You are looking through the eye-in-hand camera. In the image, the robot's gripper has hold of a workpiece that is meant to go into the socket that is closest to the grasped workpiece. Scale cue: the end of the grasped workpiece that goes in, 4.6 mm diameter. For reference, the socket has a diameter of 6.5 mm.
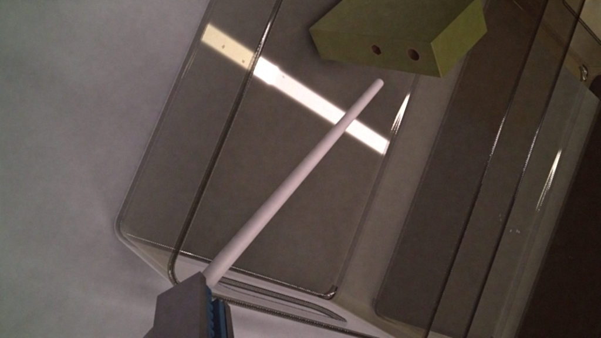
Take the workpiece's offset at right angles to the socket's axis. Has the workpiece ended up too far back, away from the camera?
Yes

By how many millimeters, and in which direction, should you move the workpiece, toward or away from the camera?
3.1 mm toward the camera

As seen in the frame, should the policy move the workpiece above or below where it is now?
Below

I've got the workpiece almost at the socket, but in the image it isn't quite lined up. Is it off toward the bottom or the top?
top

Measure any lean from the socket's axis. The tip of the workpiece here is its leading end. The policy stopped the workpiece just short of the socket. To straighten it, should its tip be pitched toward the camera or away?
Its tip should be pitched toward the camera.
